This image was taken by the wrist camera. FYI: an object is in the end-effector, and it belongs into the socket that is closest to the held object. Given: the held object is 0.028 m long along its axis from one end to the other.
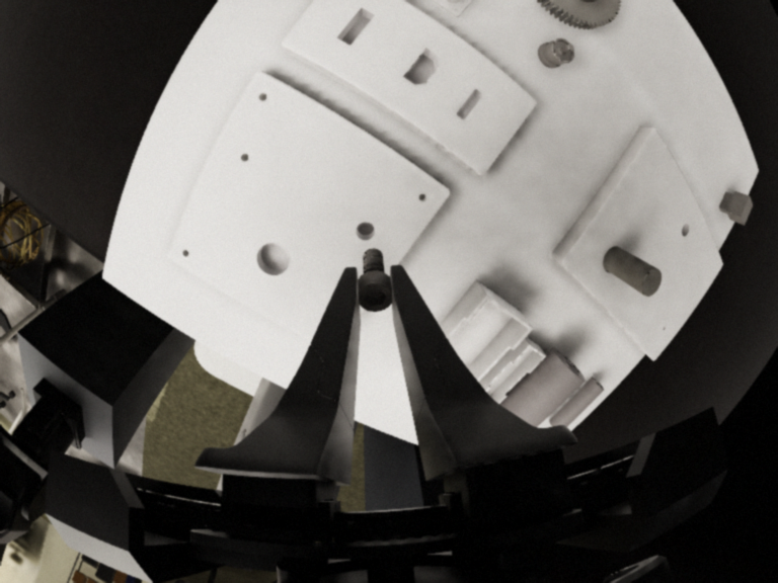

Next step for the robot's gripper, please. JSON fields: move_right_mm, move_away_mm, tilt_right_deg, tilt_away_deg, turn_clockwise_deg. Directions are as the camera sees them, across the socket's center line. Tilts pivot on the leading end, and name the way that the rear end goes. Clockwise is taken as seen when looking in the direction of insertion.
{"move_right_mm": -2.8, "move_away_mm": -3.8, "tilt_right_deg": 0, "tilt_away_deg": -12, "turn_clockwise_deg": 0}

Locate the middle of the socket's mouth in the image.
(365, 231)

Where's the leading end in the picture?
(372, 256)

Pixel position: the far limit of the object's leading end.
(373, 264)

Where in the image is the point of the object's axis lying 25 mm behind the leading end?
(375, 292)

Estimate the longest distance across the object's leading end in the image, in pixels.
20 px

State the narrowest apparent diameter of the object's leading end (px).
17 px

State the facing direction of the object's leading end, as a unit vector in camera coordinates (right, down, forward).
[-0.07, -0.60, 0.80]

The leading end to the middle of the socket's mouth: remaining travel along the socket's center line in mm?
Can't tell exactly from nearly end-on: probably 13 to 30 mm. A side view would settle it.

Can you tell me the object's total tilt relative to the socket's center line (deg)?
12°
